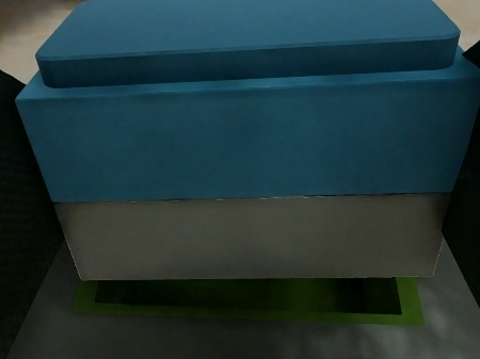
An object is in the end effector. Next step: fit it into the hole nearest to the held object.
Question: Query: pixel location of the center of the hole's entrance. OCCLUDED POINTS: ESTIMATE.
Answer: [246, 239]

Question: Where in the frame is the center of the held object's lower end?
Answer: [251, 219]

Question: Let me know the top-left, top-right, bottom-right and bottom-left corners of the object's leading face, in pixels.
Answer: [118, 177], [390, 169], [433, 277], [80, 281]

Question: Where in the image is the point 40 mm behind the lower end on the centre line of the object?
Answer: [241, 33]

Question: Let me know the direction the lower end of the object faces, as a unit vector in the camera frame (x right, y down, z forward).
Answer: [0.08, 0.80, 0.59]

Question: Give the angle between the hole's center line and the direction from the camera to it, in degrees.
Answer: 27.5°

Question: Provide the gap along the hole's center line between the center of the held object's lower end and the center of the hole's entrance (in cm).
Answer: 1.16 cm

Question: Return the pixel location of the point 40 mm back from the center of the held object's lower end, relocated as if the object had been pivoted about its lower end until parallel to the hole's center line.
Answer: [262, 77]

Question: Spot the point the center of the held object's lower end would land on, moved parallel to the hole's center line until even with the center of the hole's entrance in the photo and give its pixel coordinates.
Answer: [248, 245]

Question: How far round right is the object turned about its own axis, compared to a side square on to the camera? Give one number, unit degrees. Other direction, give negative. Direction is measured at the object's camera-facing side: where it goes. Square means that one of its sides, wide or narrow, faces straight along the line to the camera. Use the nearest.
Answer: -1.9

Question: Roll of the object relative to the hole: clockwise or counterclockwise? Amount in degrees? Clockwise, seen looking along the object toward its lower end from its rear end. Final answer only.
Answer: counterclockwise, 0.4°

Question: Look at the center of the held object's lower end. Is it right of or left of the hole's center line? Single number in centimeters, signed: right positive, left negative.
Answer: 0.05

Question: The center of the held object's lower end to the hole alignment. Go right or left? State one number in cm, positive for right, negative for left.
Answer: -0.05

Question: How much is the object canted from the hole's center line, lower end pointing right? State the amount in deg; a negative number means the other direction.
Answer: 5.6

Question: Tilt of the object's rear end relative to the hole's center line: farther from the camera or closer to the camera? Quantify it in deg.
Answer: farther, 17.3°

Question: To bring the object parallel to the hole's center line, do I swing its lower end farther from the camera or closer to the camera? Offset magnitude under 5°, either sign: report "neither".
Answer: farther

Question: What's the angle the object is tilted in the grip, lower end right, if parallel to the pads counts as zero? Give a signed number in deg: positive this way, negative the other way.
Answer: -0.5

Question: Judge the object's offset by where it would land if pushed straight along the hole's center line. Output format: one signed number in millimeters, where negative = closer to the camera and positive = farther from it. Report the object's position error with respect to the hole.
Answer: -1.5

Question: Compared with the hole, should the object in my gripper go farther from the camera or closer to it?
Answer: It should go farther from the camera.
